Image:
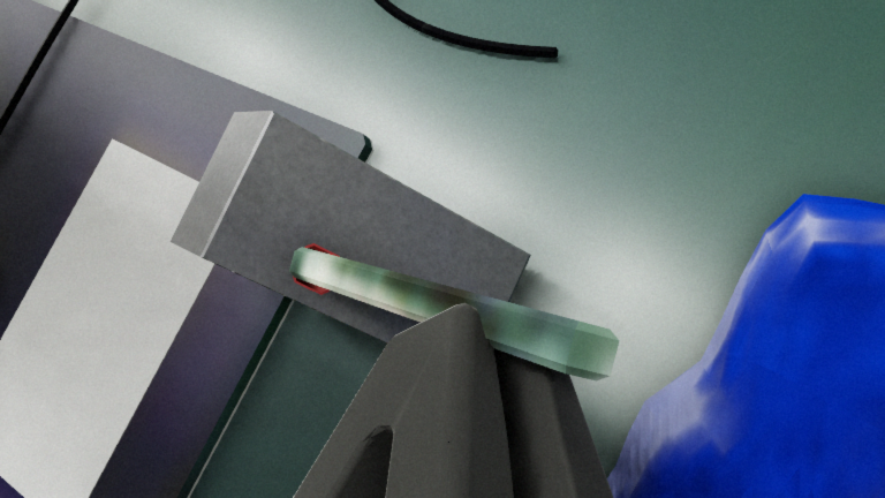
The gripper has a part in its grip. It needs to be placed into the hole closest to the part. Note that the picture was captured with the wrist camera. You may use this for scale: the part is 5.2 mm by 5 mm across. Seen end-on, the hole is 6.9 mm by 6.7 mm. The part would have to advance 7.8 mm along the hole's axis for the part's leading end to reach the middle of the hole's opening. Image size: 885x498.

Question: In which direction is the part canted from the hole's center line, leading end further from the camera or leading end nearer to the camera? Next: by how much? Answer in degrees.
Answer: 0°

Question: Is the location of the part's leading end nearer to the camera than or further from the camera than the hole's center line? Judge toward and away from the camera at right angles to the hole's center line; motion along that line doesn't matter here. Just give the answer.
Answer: nearer

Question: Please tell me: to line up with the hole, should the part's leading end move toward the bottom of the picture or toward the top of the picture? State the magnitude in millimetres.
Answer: 0.1 mm down

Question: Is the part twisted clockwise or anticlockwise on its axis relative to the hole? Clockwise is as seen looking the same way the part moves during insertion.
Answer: anticlockwise

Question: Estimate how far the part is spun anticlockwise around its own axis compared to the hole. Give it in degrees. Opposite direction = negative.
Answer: +11

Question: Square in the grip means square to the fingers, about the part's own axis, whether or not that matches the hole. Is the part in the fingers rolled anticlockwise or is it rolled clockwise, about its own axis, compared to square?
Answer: anticlockwise

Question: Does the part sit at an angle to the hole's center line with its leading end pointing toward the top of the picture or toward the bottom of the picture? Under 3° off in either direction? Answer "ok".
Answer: ok
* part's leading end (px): (306, 264)
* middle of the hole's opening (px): (317, 269)
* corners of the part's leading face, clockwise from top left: (296, 245), (325, 253), (317, 283), (287, 275)
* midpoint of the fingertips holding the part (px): (470, 328)
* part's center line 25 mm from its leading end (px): (368, 283)
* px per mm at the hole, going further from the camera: 5.5
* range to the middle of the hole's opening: 17.1 cm
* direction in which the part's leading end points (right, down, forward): [-0.46, -0.09, 0.88]
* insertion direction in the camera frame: [-0.45, -0.11, 0.89]
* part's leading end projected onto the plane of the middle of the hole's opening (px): (291, 258)
